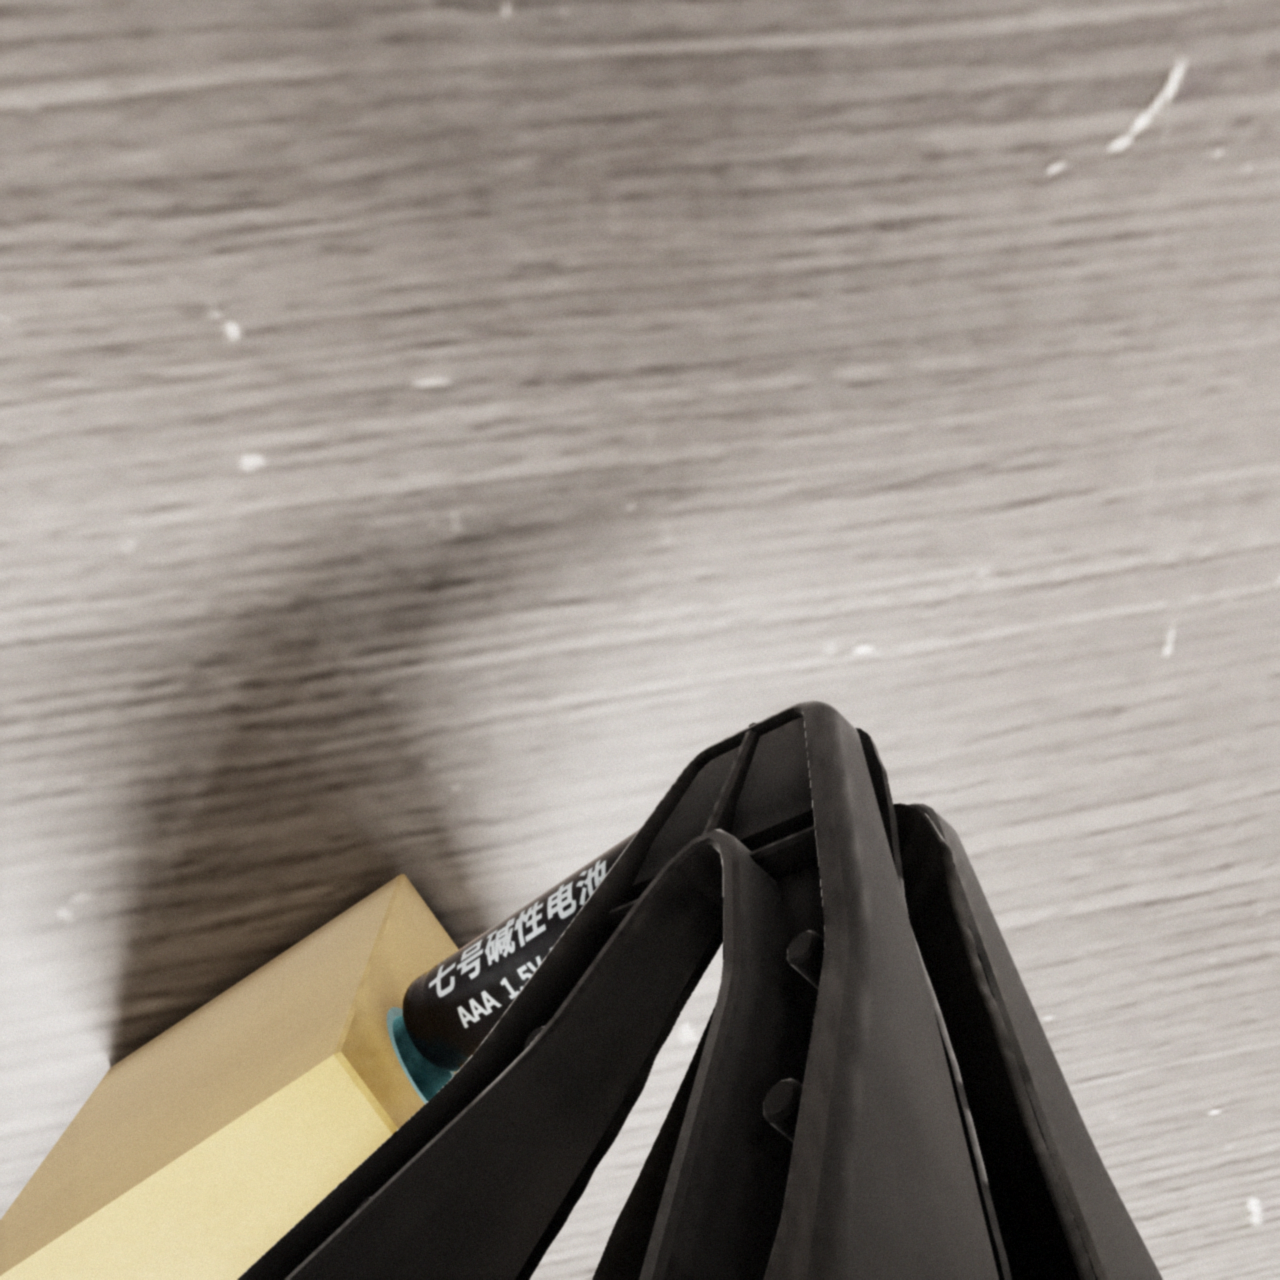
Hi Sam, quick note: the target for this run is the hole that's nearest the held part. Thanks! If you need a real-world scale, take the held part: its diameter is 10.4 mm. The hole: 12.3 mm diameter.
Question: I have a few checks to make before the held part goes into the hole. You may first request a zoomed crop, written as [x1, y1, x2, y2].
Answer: [250, 910, 580, 1240]
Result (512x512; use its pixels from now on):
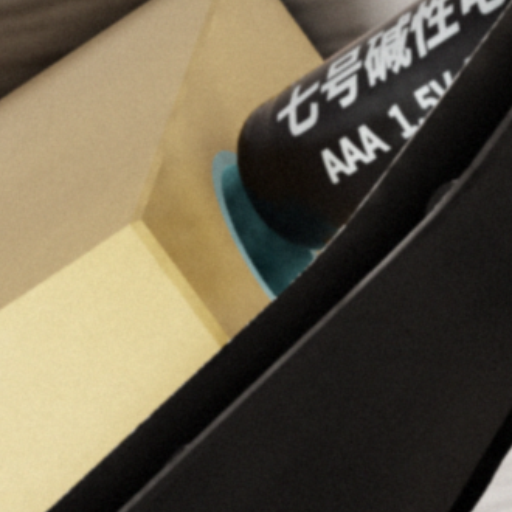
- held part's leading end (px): (292, 179)
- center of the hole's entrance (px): (276, 246)
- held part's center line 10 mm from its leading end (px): (394, 114)
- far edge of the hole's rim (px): (299, 230)
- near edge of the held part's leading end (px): (244, 209)
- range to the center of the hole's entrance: 15.6 cm
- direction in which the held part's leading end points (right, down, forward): [-0.71, 0.53, 0.46]
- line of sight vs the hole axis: 73°
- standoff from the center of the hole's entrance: 3.1 mm
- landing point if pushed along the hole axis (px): (253, 205)
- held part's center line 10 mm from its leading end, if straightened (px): (419, 95)
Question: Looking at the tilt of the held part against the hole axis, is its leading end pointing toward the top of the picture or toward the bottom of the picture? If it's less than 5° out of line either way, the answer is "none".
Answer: none
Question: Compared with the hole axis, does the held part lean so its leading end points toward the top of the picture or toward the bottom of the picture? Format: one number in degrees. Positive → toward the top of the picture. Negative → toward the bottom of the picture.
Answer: +1
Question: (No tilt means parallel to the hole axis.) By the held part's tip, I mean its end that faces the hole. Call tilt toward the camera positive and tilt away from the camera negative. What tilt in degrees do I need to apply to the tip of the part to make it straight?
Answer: +26°
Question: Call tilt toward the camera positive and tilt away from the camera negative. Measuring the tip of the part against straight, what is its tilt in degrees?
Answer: -26°
